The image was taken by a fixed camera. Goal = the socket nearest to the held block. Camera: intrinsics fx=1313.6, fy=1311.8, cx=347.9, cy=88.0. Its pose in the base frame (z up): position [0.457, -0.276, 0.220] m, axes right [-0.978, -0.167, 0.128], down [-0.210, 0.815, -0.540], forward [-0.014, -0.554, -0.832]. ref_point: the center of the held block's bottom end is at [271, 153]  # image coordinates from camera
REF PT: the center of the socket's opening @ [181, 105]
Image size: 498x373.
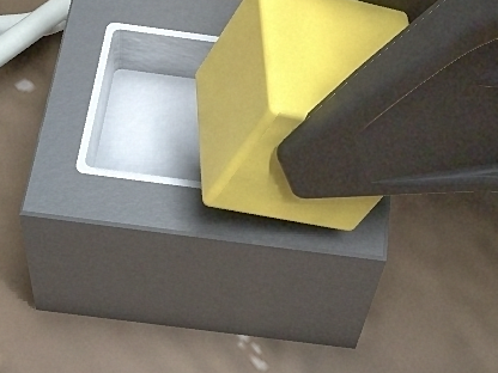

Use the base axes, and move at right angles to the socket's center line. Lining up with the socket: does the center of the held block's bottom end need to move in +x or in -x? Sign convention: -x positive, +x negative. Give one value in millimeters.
-16.3
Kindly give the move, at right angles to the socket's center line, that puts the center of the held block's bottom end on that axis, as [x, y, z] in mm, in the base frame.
[16.3, -9.5, 0.0]
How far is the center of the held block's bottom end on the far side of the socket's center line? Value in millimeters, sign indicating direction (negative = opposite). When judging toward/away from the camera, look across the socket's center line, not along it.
-11.7
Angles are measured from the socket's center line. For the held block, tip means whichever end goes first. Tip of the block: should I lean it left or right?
Right.
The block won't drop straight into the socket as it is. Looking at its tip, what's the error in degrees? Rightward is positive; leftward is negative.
-20°
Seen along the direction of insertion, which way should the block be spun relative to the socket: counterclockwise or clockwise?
It should be spun clockwise.
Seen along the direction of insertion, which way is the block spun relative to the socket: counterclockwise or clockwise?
It's spun counterclockwise.
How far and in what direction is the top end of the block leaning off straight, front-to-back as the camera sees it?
8° away from the camera
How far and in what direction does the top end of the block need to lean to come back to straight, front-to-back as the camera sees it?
8° toward the camera
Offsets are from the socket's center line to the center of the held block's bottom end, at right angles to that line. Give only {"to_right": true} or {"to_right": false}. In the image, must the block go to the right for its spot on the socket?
{"to_right": false}
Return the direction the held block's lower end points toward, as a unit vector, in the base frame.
[0.32, 0.18, -0.93]
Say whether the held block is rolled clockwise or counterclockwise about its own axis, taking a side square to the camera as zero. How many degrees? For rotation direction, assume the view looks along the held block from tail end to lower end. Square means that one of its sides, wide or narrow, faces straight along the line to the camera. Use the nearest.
counterclockwise, 34°
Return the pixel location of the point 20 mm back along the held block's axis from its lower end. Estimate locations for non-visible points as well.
[330, 76]
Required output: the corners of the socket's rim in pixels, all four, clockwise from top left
[113, 28], [272, 49], [254, 188], [83, 166]
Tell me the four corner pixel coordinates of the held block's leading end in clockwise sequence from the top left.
[192, 73], [334, 104], [352, 234], [200, 208]
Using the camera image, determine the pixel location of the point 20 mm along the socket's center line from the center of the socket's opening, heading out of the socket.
[184, 35]
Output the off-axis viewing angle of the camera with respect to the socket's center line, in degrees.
32°
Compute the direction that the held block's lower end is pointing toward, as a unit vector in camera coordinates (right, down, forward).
[-0.46, 0.58, 0.67]
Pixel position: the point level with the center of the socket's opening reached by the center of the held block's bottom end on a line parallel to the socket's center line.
[268, 176]
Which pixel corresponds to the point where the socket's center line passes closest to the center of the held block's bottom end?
[182, 80]
